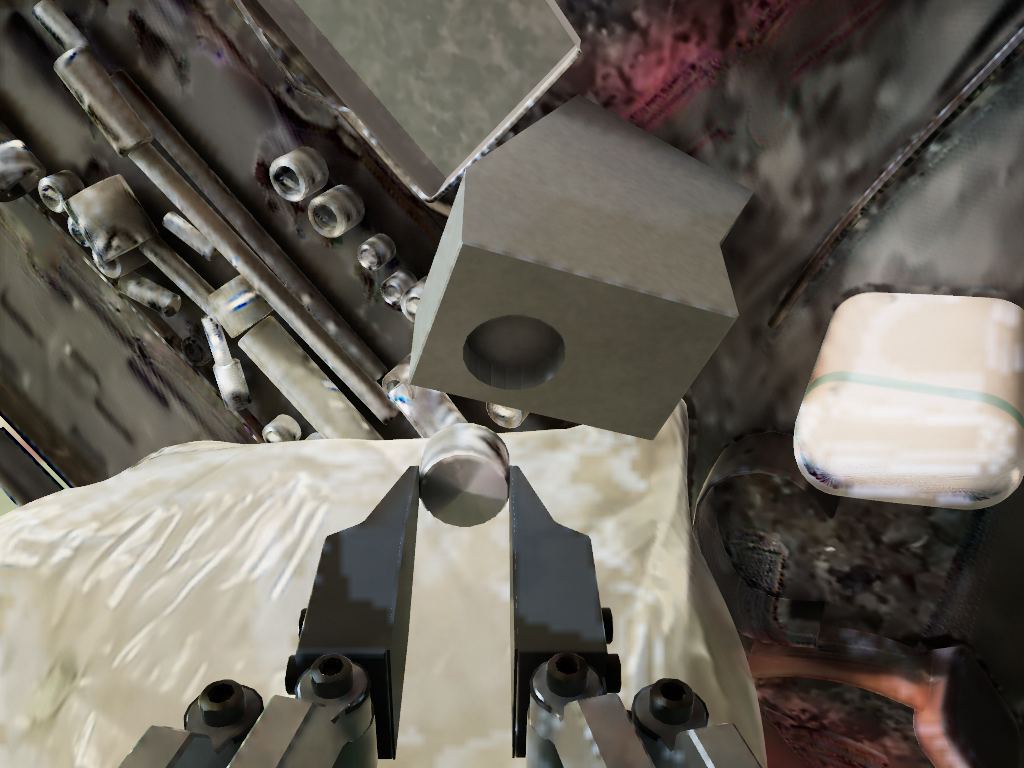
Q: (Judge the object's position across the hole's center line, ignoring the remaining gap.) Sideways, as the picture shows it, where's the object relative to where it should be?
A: Too far left

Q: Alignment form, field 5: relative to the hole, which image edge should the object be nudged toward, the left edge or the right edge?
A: Right edge

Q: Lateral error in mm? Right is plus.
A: -10 mm

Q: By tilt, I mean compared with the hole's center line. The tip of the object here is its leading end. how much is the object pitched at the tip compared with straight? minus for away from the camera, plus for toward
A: -18°

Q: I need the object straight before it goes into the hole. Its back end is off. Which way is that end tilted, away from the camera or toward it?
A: Toward the camera.

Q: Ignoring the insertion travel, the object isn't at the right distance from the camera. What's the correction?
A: Bring it closer to the camera.

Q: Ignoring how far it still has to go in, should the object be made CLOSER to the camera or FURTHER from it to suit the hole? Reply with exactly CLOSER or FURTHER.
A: CLOSER

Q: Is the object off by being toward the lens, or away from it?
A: Away from the lens, 8 mm.
